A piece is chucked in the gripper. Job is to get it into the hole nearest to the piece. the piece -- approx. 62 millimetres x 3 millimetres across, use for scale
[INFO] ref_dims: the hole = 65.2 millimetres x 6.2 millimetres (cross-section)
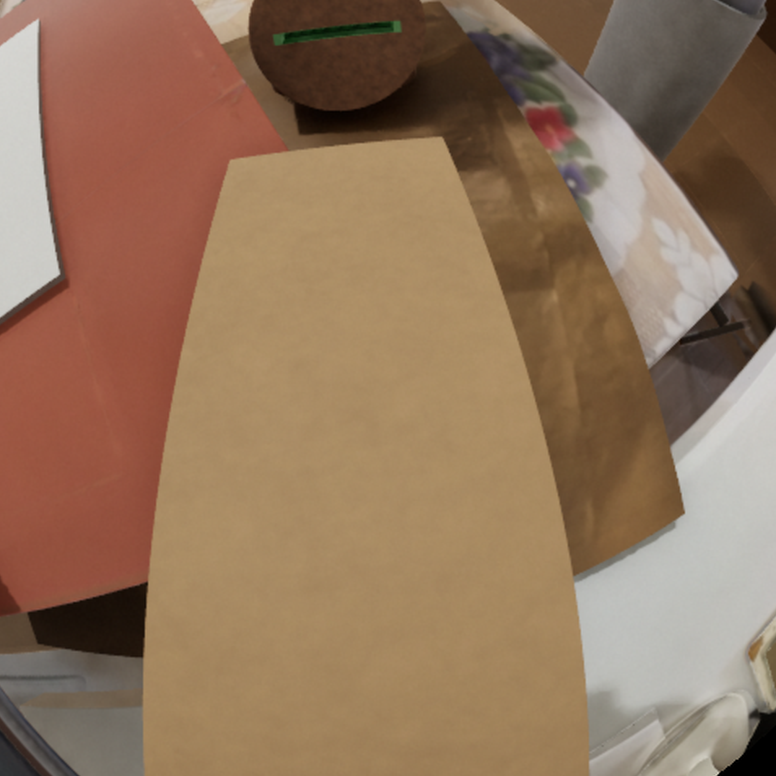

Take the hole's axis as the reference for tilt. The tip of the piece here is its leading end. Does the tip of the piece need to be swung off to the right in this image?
Yes.
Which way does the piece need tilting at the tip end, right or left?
Right
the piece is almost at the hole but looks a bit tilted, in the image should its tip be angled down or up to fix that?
its tip should be angled down.
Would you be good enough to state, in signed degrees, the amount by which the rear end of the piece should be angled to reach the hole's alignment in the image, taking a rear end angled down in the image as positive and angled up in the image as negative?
-4°
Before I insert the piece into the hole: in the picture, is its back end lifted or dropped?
Dropped
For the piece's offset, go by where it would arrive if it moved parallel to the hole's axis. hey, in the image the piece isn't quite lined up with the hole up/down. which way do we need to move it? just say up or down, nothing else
up
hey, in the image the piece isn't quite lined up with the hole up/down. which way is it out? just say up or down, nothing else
down
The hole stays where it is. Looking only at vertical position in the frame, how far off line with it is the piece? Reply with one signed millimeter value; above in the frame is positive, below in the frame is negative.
-4.8 mm
